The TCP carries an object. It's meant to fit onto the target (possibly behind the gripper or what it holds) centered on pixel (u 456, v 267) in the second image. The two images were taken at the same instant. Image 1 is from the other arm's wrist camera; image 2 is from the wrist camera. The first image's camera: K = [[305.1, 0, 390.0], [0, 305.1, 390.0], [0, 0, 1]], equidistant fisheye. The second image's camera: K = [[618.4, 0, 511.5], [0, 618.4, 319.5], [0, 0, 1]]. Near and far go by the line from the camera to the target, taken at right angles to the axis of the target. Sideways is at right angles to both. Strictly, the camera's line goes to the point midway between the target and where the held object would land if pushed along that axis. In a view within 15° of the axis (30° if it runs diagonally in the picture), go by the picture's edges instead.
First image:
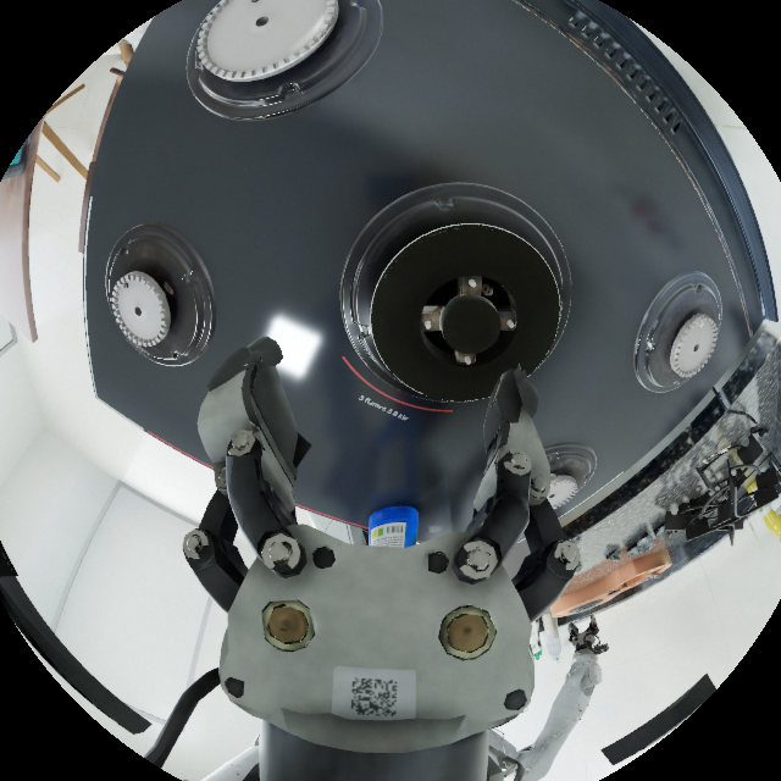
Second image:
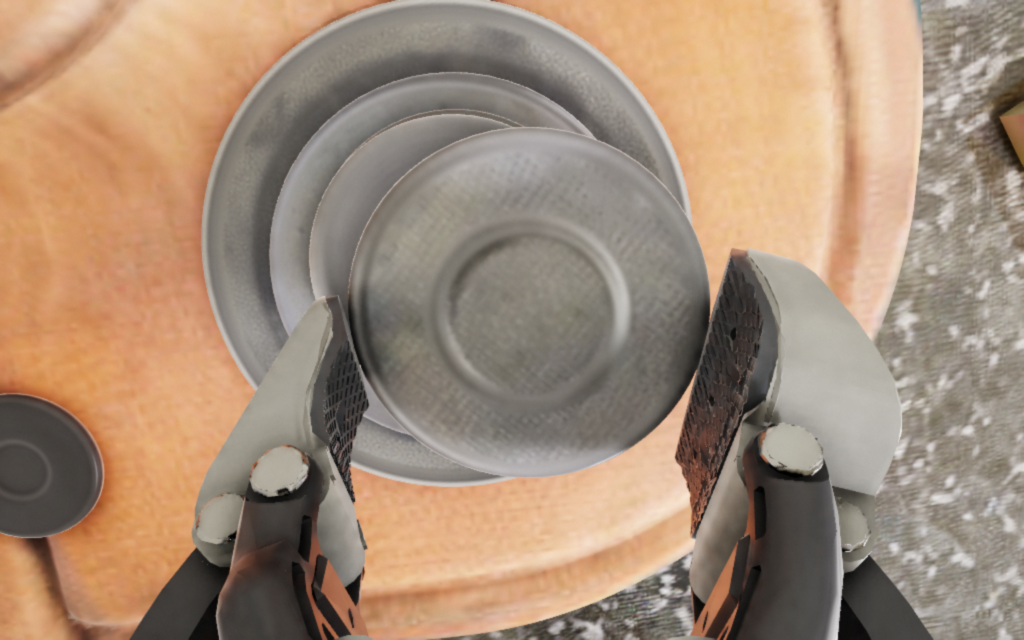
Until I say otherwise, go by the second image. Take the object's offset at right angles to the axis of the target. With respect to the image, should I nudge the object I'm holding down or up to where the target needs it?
up
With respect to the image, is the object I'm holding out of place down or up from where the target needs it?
down
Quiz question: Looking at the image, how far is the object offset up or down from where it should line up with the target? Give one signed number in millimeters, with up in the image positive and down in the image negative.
-5.9 mm
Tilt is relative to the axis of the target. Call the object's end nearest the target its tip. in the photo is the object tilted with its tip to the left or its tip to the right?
right
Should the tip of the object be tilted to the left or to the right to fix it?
The tip should be tilted to the left.
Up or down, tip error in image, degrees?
Up 4°
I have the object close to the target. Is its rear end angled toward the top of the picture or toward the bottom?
Bottom
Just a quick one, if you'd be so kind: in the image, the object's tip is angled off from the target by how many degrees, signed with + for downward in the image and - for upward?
-4°
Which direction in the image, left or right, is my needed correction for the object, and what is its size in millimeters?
Left, 16.1 mm
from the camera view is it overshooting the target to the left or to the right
to the right
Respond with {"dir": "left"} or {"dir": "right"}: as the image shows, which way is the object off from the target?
{"dir": "right"}
